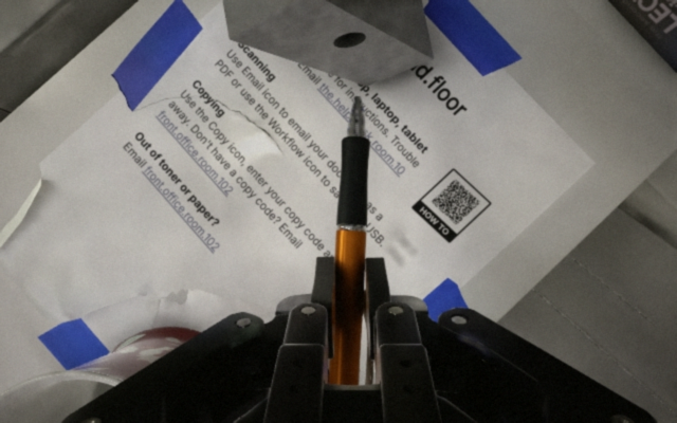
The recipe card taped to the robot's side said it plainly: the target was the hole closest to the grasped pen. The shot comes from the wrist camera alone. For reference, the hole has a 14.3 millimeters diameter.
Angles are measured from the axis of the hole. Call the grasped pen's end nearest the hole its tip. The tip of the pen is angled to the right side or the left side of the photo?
It is angled to the right side.

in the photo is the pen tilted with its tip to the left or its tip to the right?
right

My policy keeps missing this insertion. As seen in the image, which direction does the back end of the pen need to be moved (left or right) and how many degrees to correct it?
Right, 13.5 degrees

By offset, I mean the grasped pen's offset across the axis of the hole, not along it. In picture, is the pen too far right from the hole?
No

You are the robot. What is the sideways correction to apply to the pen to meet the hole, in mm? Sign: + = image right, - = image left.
+1 mm

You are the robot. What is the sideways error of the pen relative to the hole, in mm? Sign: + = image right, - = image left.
-1 mm

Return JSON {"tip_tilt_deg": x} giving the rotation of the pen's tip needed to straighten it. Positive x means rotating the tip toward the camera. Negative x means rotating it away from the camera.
{"tip_tilt_deg": 3.6}

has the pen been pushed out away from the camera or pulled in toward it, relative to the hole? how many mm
pulled in toward the camera, 9 mm

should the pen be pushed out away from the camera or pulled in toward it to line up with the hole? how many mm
pushed out away from the camera, 9 mm

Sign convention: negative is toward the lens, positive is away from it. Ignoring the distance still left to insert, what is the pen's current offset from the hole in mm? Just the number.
-9
